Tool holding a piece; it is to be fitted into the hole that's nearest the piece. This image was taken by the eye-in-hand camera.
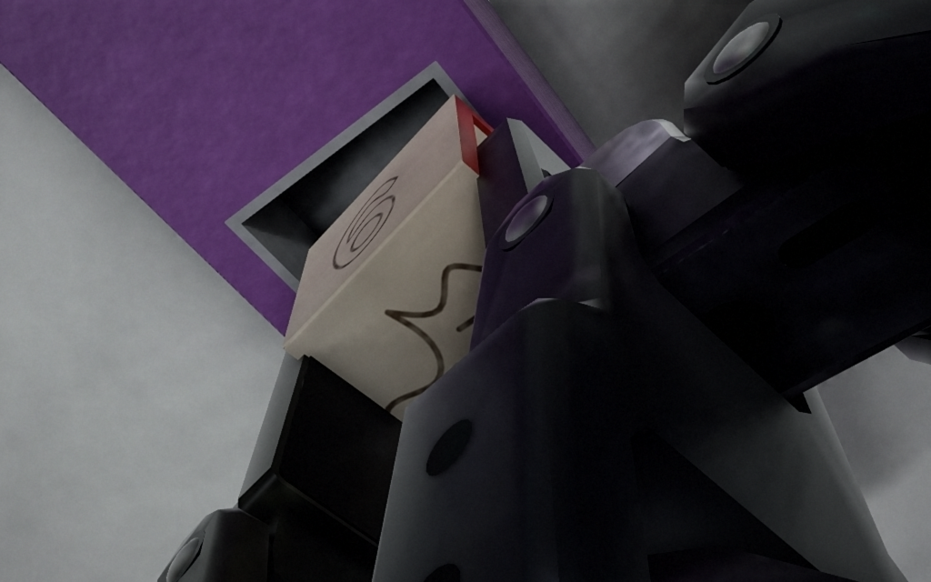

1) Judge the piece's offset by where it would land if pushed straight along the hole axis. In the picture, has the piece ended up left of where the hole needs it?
No
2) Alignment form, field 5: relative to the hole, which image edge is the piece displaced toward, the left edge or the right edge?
Right edge
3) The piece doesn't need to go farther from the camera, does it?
Yes, it does.
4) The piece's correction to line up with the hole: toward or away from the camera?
Away
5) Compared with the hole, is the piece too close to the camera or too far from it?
Too close
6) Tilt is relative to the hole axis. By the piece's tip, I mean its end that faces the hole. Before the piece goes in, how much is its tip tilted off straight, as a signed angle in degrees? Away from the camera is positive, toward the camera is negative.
+6°
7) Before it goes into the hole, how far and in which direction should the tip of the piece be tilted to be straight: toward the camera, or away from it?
6° toward the camera
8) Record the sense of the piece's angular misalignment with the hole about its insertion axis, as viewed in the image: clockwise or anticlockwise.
anticlockwise
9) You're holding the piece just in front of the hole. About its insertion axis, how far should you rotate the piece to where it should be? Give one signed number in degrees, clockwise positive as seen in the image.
+10°
